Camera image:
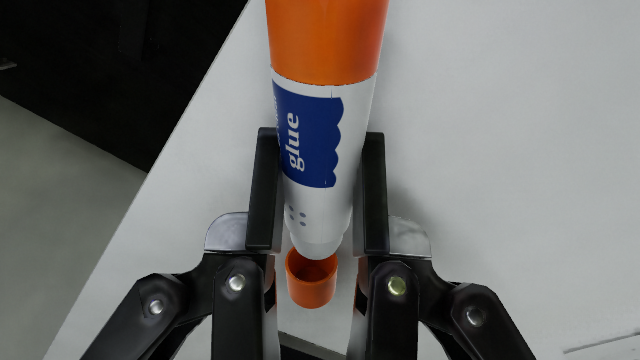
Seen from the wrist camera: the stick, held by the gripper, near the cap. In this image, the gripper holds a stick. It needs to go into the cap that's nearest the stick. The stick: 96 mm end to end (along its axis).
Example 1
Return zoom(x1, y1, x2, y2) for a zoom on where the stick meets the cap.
zoom(160, 0, 500, 340)
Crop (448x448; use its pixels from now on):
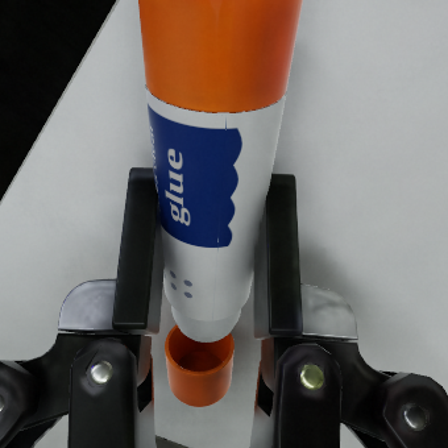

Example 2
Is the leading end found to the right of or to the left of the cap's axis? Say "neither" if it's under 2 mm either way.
Right

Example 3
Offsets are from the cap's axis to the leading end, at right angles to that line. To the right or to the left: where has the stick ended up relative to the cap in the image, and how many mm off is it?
To the right, 2.4 mm

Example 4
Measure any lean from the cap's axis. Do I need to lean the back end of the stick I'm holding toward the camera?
No.

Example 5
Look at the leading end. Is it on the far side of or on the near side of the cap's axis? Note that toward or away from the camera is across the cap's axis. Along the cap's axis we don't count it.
Near side

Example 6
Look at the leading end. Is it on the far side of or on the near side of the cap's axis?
Near side

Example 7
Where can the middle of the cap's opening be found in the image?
(199, 343)

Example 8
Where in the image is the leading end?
(206, 315)

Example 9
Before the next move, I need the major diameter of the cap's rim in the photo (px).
62 px

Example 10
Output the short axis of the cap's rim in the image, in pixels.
53 px

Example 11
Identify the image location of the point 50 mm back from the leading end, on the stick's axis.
(211, 202)

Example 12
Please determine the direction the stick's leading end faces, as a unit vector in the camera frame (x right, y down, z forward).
[-0.04, 0.72, 0.69]

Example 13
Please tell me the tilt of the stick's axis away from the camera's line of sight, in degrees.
34 degrees

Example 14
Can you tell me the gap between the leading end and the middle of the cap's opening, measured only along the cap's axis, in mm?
20.1 mm

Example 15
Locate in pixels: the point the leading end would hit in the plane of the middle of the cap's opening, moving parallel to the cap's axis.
(205, 349)
